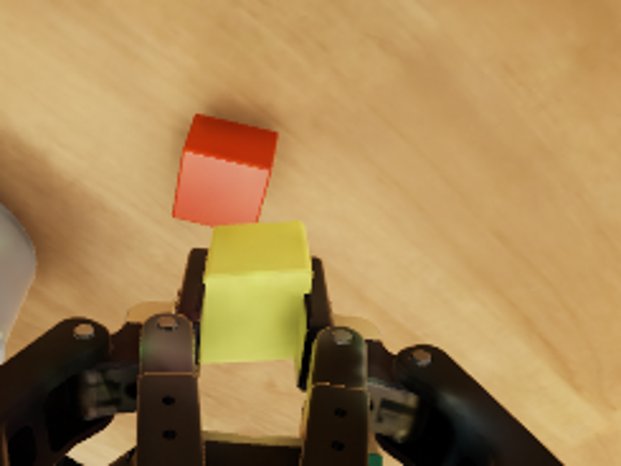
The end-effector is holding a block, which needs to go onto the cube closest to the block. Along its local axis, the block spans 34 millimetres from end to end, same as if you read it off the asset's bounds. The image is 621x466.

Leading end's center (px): (253, 263)
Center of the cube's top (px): (219, 195)
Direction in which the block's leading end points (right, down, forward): [0.06, -0.40, 0.91]
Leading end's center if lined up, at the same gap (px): (200, 262)
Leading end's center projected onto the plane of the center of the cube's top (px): (265, 194)

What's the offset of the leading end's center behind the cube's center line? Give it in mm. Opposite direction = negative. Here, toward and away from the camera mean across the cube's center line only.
-4.8

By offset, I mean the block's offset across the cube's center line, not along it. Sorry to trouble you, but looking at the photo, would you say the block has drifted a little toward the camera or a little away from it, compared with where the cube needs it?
toward

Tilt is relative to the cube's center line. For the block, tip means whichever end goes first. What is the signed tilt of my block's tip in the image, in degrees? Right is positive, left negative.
-3°

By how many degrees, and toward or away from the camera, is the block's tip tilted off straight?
16 degrees, away from the camera.

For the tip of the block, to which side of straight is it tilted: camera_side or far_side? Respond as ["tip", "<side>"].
["tip", "far_side"]
